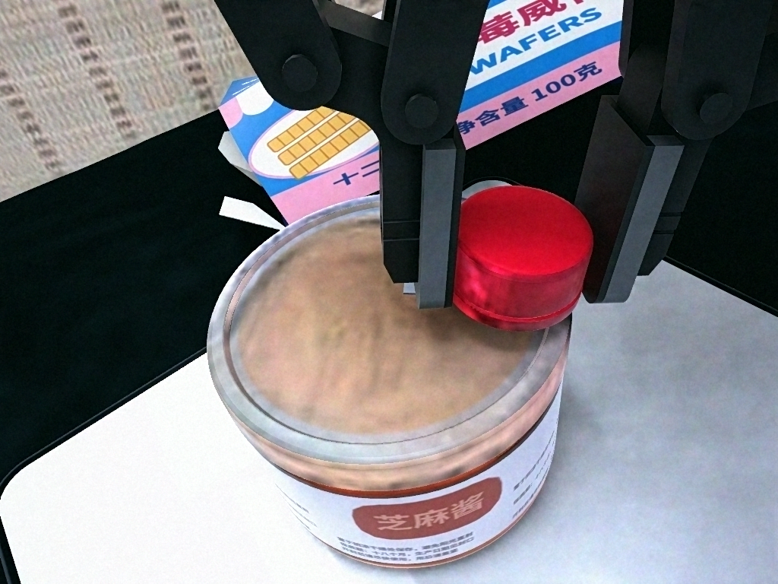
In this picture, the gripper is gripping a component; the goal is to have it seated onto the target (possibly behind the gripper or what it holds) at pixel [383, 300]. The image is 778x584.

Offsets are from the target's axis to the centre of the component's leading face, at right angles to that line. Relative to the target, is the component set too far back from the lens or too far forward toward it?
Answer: Too far forward toward the lens, 3.7 mm.
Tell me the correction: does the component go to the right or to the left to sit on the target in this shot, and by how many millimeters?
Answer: To the left, 29.2 millimeters
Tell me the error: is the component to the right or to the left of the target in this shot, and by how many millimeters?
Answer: To the right, 29.2 millimeters
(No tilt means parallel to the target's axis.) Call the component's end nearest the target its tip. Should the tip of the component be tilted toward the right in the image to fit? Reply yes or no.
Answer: yes
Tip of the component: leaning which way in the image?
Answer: Left
